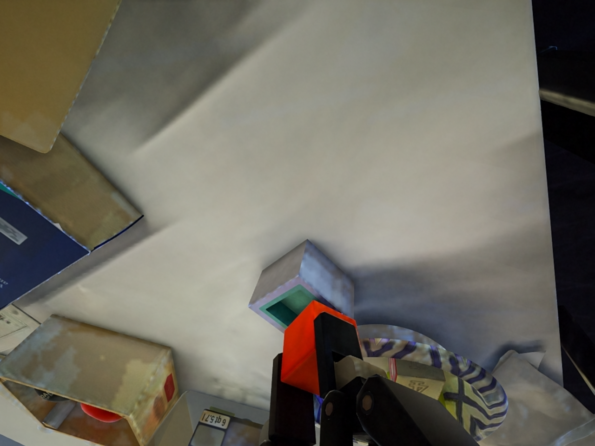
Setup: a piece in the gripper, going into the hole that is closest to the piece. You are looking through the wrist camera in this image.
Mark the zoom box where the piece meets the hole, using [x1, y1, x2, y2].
[250, 220, 440, 410]
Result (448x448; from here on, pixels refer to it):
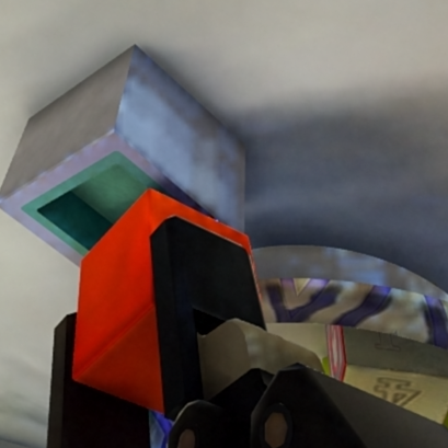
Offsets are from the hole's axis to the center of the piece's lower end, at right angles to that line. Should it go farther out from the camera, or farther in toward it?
Farther out from the camera, 1.9 mm.
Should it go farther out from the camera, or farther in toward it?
Farther out from the camera, 1.9 mm.
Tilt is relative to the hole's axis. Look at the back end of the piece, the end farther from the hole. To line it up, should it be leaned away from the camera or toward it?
Away
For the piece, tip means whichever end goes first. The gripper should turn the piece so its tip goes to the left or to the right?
So the tip goes to the right.
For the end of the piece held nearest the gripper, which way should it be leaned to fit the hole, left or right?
left
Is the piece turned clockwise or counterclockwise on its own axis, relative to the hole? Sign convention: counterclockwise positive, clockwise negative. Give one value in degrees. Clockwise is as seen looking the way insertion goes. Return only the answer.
11.6
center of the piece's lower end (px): (163, 247)
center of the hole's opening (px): (117, 221)
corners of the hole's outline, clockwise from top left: (35, 210), (117, 162), (202, 232), (116, 272)
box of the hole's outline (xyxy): [35, 162, 202, 272]
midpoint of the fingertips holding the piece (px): (148, 286)
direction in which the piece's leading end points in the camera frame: [0.01, -0.49, 0.87]
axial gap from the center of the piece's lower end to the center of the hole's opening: 6.3 mm
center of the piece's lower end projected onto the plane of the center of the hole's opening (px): (166, 226)
